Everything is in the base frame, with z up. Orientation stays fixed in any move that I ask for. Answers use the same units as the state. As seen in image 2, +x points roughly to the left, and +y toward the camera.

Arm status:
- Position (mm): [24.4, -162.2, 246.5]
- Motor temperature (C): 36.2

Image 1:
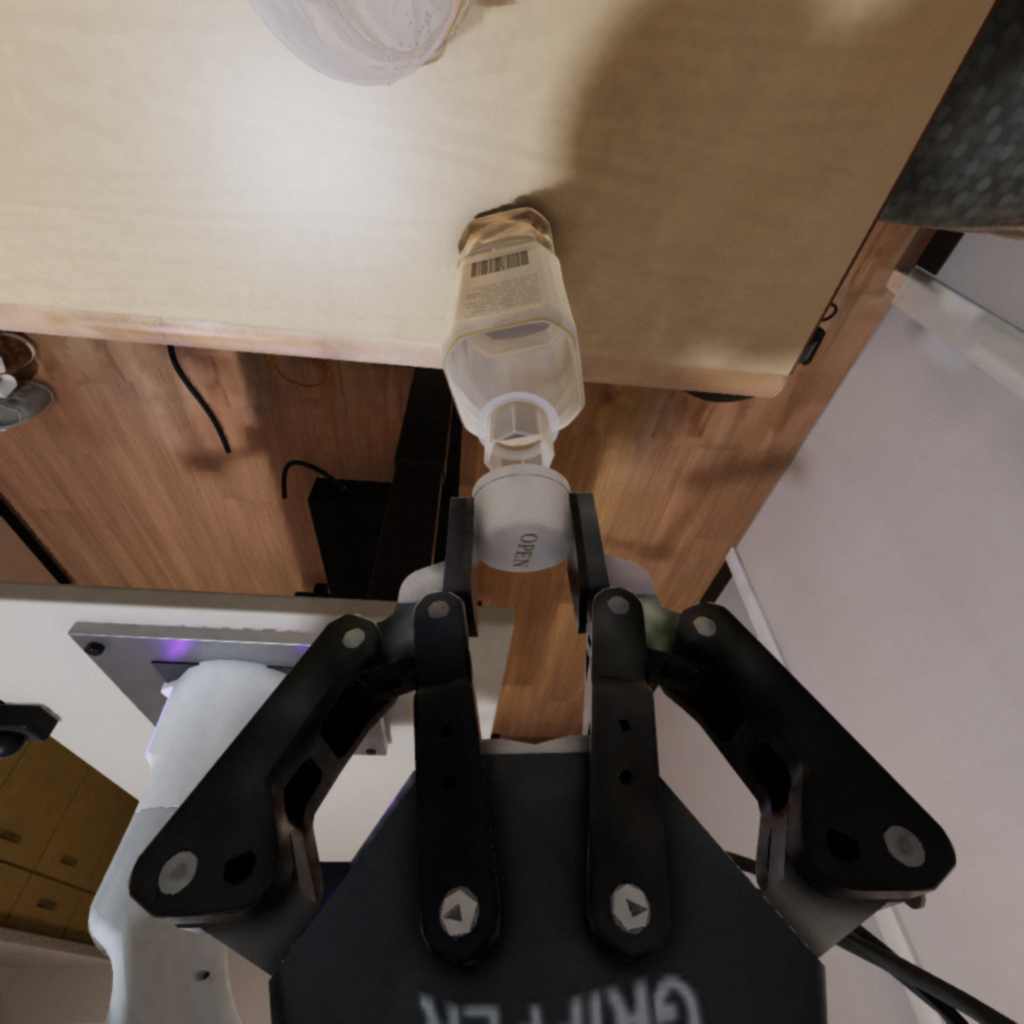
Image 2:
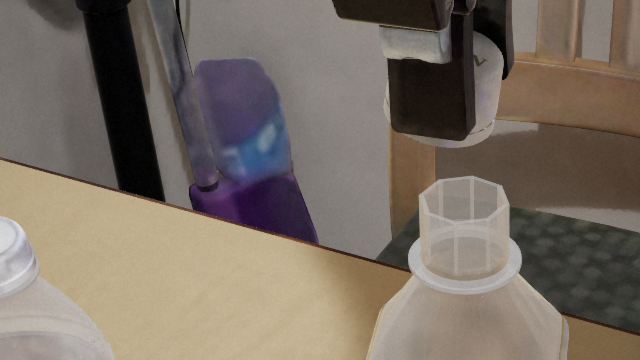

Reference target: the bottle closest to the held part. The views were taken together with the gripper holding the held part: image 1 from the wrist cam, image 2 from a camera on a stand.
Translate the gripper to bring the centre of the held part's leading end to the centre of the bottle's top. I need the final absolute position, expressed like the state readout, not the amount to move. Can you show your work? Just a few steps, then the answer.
Now at [24.4, -162.2, 246.5]
Move by [-6.6, 2.4, -26.4]
x: 24.4 - 6.6 = 17.8
y: -162.2 + 2.4 = -159.8
z: 246.5 - 26.4 = 220.1
=> [17.8, -159.8, 220.1]

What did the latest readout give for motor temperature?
36.2 C

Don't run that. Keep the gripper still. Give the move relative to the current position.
[0.0, 0.0, 0.0]
